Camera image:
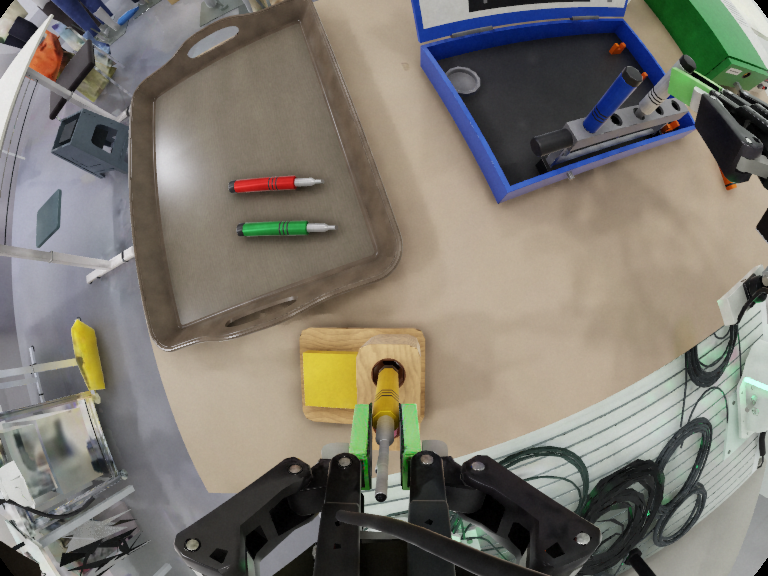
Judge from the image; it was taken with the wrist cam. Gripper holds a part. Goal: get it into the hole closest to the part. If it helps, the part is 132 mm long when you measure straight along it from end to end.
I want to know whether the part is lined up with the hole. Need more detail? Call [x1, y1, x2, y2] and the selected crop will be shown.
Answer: [350, 320, 450, 420]
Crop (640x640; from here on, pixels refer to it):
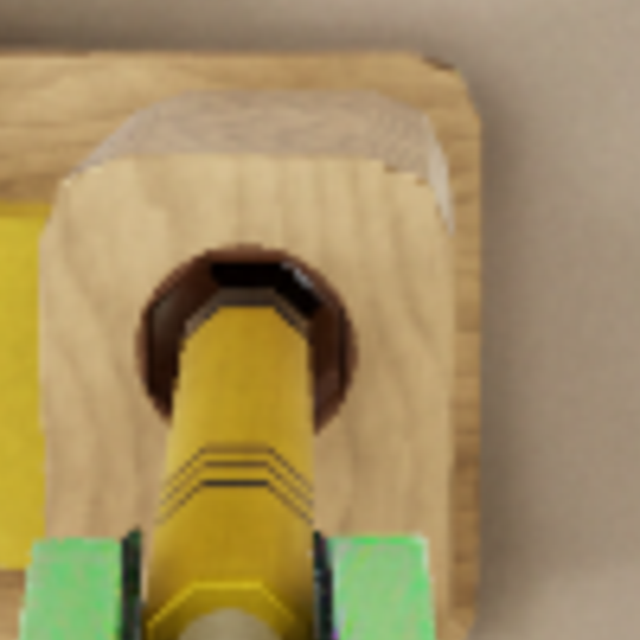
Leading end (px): (247, 343)
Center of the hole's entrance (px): (245, 352)
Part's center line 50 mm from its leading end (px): (236, 525)
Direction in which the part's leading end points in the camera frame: [0.03, -0.06, 1.00]
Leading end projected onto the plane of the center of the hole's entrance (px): (250, 335)
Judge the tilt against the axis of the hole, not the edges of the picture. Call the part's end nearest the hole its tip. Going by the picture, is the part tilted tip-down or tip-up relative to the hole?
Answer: tip-up
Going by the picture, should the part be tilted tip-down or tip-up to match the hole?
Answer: tip-down
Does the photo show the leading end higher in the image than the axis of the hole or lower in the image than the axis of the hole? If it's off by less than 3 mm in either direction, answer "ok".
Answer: ok
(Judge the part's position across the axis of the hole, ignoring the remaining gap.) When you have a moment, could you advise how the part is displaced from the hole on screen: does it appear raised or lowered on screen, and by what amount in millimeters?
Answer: Raised, 1.9 mm
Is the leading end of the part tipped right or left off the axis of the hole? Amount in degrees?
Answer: Left, 3°
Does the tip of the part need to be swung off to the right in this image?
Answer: Yes.
